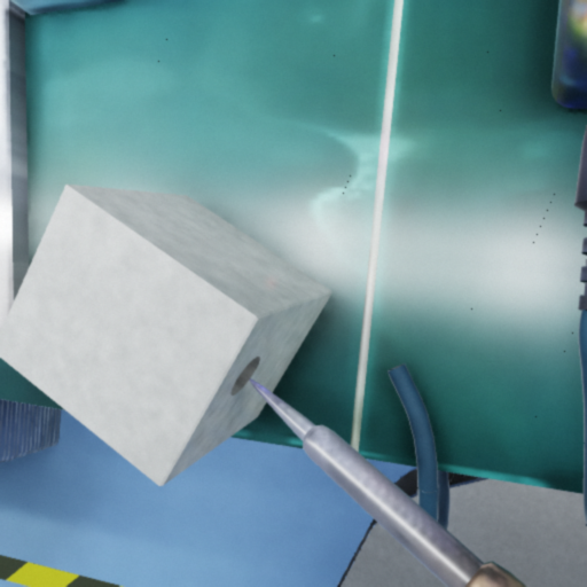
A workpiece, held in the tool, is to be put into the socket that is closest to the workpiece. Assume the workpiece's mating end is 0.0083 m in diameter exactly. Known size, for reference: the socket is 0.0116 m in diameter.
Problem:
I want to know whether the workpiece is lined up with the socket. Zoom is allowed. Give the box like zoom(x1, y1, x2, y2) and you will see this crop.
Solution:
zoom(210, 320, 350, 460)
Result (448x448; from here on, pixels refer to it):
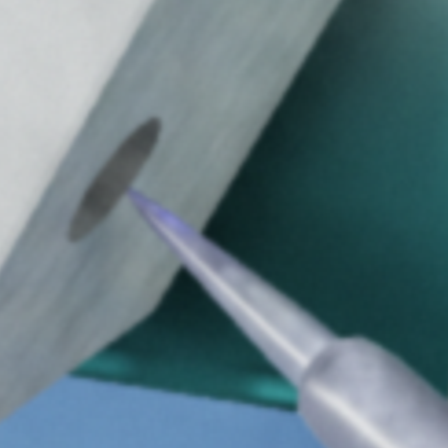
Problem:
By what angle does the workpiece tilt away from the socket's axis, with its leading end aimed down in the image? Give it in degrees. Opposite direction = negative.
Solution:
-5
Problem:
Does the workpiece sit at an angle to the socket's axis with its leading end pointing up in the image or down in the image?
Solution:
up
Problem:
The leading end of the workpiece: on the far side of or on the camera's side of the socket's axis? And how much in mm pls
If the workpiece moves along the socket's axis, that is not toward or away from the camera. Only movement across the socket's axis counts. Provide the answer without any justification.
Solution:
far side, 0.2 mm
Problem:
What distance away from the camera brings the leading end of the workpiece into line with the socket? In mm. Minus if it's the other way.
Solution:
-0.2
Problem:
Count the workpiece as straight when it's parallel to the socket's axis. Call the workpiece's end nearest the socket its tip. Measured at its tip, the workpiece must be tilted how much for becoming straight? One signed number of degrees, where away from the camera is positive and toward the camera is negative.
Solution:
-14°
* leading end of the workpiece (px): (128, 190)
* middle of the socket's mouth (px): (115, 179)
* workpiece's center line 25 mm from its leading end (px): (362, 402)
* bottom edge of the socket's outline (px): (69, 242)
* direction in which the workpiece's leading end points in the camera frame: [-0.70, -0.54, 0.47]
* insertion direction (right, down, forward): [-0.81, -0.54, 0.23]
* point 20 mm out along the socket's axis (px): (326, 333)
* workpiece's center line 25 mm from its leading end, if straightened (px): (395, 384)
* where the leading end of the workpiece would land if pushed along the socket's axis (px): (114, 180)
